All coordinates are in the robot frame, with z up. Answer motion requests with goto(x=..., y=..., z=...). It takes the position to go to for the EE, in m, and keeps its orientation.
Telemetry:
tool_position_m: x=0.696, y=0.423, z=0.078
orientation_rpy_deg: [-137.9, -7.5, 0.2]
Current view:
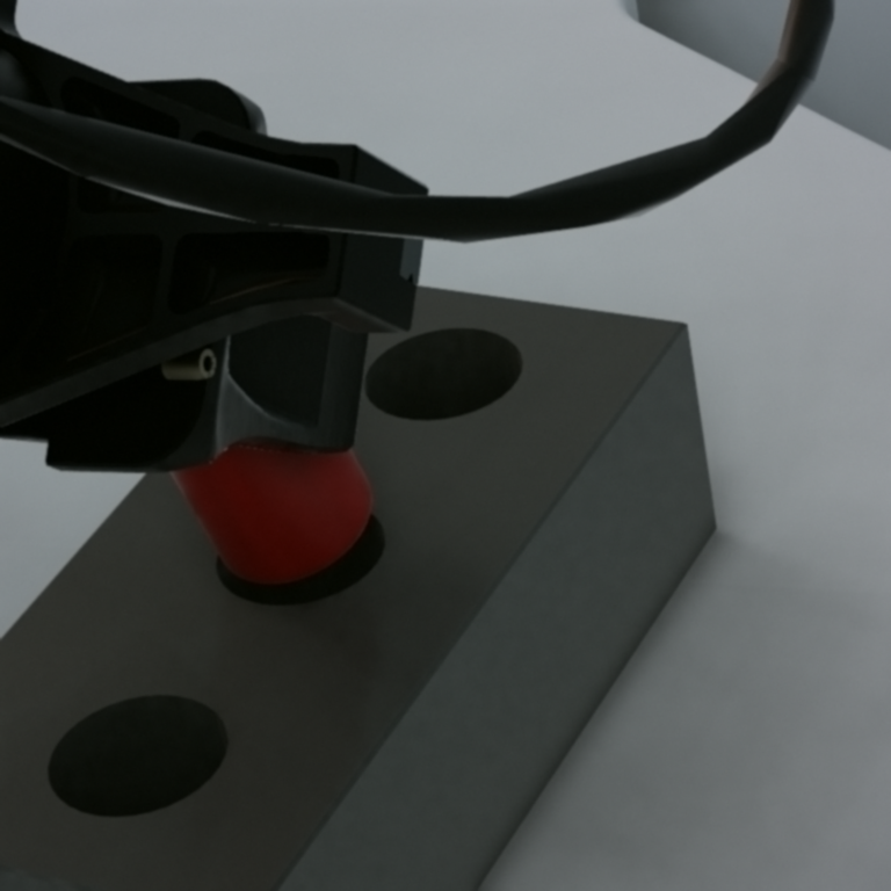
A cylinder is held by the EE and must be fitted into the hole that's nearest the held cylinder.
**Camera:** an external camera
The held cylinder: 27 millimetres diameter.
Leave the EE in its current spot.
goto(x=0.696, y=0.423, z=0.078)

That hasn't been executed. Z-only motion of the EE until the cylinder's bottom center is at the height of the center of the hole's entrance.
goto(x=0.696, y=0.423, z=0.073)
